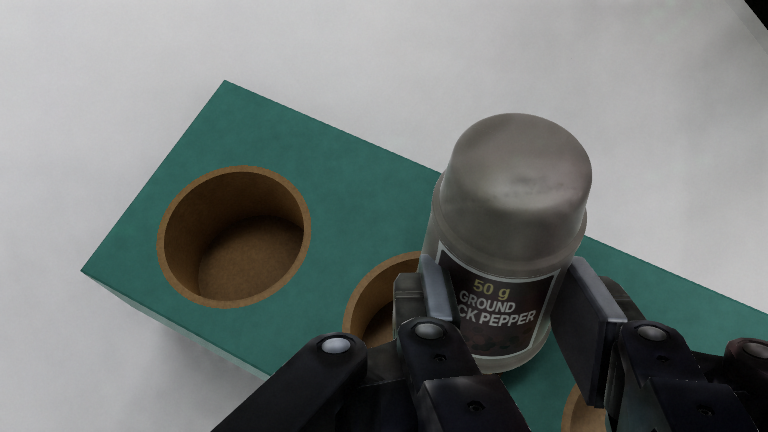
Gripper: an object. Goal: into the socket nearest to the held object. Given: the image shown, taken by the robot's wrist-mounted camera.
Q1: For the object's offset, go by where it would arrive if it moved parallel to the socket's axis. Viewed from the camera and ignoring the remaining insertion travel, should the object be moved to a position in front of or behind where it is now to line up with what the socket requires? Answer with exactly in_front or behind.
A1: in_front

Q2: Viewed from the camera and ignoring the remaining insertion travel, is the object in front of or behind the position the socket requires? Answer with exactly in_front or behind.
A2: behind

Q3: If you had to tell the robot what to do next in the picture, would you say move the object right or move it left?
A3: I'd say move it left.

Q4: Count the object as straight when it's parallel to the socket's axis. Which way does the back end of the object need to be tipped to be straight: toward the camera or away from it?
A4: The back end needs to be tipped toward the camera.

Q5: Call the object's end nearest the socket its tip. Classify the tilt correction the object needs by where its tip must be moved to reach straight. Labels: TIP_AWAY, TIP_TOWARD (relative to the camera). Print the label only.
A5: TIP_AWAY
